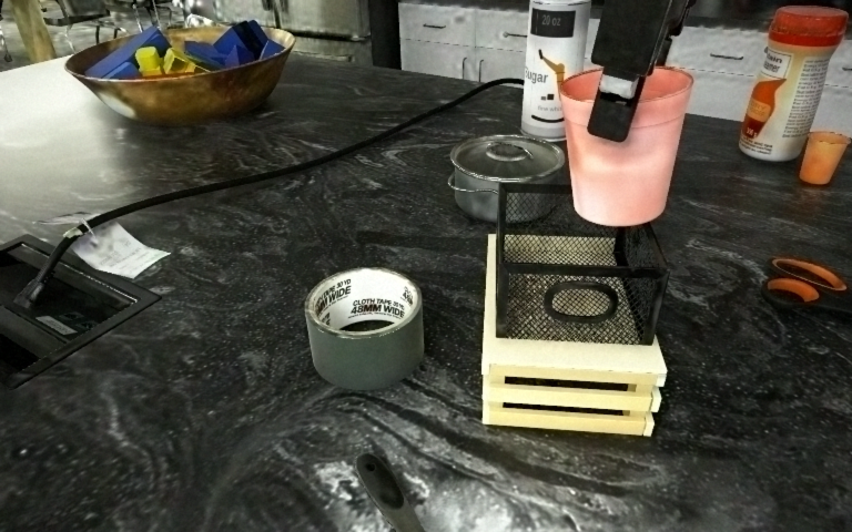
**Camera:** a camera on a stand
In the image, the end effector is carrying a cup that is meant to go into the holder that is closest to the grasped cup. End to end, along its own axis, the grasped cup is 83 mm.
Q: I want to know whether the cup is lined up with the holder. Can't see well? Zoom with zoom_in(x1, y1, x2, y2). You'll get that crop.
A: zoom_in(330, 0, 850, 520)
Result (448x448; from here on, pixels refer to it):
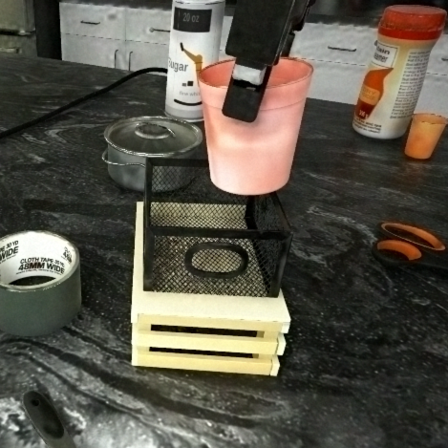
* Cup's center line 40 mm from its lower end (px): (251, 129)
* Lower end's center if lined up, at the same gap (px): (211, 183)
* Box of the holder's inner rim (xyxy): [147, 157, 290, 231]
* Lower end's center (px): (248, 178)
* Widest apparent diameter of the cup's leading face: 76 px
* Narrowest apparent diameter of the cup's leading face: 33 px
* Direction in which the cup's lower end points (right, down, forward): [0.13, 0.84, 0.52]
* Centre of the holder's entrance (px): (210, 189)

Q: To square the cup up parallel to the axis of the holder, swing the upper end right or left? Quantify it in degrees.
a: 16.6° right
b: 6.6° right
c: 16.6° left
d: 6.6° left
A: b
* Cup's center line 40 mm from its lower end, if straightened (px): (257, 129)

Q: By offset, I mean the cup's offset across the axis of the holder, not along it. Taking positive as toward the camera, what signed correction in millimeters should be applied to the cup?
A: +14.3 mm

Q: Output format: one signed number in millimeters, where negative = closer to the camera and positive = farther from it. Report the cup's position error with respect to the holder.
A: 14.3
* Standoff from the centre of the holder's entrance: 5.9 mm
